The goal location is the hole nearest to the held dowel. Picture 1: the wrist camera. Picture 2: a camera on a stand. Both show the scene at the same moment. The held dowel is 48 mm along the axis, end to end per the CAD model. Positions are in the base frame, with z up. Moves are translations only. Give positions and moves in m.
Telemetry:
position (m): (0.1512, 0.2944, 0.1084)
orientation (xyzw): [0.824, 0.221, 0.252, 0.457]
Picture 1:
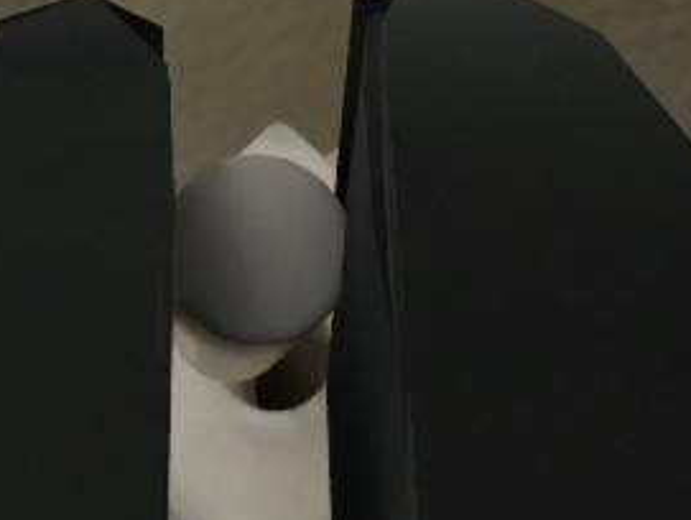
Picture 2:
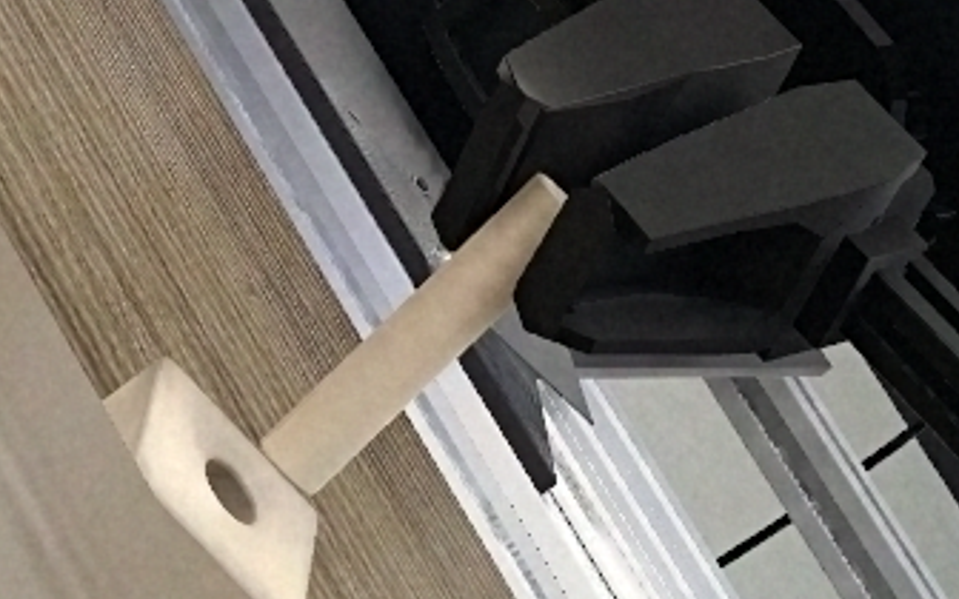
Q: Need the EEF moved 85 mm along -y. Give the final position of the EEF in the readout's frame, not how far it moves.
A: (0.1512, 0.2094, 0.1084)
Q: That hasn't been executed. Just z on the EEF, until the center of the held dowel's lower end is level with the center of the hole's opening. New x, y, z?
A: (0.1512, 0.2944, 0.1003)
